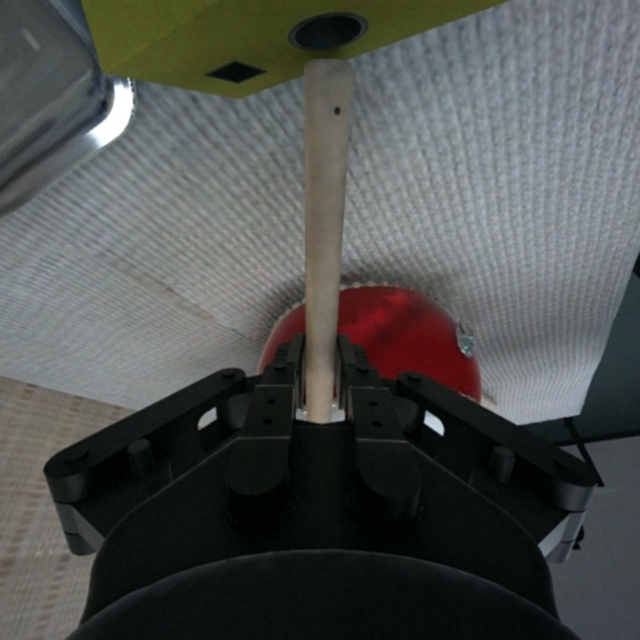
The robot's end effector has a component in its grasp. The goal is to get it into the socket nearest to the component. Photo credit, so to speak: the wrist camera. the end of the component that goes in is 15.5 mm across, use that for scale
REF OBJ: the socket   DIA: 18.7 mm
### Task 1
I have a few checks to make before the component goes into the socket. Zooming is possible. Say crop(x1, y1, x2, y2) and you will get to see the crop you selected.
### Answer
crop(190, 0, 520, 330)
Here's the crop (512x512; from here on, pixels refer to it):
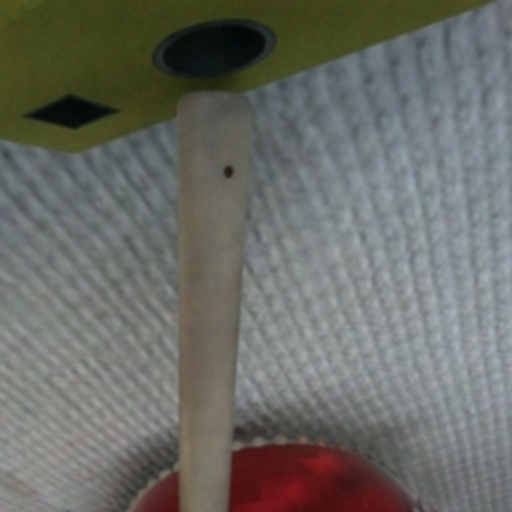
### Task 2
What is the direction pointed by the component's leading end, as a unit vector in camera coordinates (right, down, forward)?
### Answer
[0.02, -0.83, -0.55]
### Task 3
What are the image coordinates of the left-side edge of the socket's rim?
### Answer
(162, 60)
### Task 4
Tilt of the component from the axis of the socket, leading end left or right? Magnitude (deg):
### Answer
7.4° right
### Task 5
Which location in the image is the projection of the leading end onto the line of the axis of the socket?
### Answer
(215, 75)
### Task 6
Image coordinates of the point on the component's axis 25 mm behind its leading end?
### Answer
(211, 235)
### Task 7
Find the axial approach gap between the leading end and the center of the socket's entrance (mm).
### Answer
3.3
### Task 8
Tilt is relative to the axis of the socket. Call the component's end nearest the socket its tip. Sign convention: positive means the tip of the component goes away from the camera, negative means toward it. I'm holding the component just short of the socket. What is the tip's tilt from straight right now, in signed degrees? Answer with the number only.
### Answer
-9.2
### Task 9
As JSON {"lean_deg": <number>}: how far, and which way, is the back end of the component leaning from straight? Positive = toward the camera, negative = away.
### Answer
{"lean_deg": -9.2}
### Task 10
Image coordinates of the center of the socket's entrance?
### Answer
(214, 52)
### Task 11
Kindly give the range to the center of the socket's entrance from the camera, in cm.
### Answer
11.7 cm
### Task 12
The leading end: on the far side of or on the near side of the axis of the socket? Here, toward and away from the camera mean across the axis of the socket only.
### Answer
Far side
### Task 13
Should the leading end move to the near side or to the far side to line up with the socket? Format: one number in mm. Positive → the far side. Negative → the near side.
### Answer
-9.1
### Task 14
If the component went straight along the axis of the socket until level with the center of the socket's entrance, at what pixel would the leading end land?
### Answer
(213, 73)
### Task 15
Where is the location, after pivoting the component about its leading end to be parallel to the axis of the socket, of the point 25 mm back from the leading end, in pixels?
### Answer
(225, 234)
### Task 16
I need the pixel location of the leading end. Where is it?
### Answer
(215, 94)
